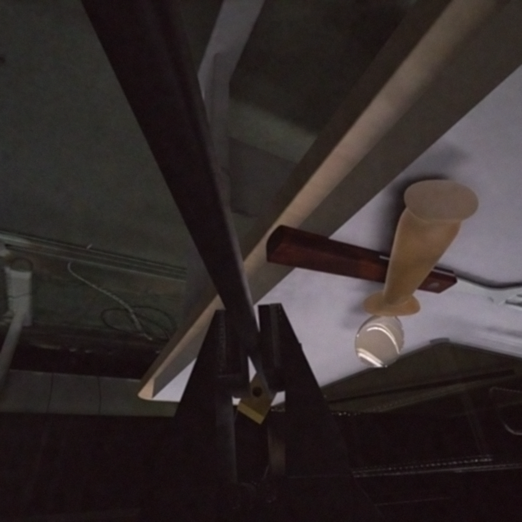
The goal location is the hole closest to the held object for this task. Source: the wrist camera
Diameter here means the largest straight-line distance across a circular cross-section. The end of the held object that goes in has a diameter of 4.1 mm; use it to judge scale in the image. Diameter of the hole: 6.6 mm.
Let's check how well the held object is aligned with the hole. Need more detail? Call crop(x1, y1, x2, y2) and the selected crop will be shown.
crop(220, 360, 320, 460)
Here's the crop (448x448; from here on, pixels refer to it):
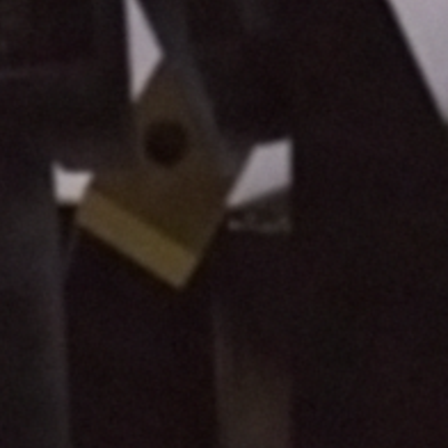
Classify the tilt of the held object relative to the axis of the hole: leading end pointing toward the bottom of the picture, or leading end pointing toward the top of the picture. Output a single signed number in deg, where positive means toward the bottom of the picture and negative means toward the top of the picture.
-6
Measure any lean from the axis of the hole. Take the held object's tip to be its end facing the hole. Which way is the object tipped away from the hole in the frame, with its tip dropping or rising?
rising
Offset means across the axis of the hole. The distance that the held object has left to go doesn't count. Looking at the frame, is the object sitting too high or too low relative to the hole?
Too low
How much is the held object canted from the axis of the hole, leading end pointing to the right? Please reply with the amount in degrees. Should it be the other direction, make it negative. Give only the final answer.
10
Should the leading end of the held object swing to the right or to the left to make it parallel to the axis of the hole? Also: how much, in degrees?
left, 10°
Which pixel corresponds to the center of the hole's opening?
(166, 141)
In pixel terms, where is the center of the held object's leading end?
(228, 162)
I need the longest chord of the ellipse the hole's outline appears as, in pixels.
48 px
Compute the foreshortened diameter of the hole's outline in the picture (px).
46 px
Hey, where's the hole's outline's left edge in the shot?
(143, 141)
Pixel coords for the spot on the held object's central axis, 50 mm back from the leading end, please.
(207, 104)
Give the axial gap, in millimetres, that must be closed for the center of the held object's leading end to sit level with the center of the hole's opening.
Hard to tell when looking along the axis: probably 0 to 10 mm. A look from the side would help.
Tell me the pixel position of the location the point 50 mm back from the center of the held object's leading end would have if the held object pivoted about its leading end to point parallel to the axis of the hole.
(286, 59)
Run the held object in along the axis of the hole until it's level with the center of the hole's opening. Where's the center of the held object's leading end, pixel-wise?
(226, 165)
